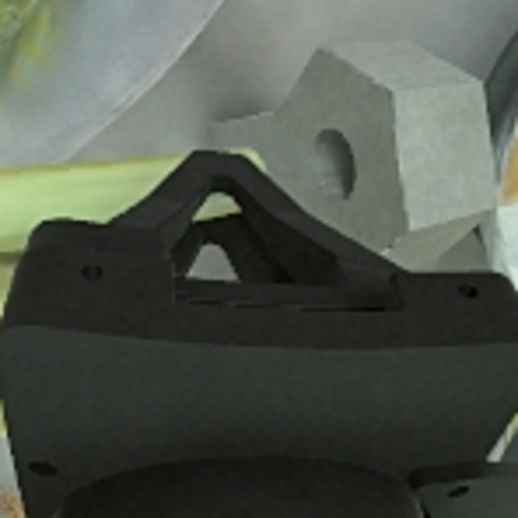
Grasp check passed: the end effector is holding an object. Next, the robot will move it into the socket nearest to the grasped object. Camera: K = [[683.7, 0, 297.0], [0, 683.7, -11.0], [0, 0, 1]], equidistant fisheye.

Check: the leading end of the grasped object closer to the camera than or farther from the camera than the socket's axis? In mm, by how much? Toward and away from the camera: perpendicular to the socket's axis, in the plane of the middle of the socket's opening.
2 mm farther

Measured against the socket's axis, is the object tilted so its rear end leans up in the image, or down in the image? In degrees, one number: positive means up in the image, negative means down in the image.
0

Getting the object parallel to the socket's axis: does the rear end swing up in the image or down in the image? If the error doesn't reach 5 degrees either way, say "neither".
neither

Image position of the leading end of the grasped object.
(258, 177)

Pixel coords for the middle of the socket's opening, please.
(332, 165)

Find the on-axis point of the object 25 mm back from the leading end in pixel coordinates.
(169, 188)

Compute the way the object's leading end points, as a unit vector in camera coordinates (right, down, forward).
[0.87, 0.00, 0.49]

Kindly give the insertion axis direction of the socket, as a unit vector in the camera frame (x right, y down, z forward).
[0.86, 0.01, 0.51]

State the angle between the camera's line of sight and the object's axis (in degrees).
65

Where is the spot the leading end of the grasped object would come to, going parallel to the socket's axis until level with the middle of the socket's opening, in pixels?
(328, 167)
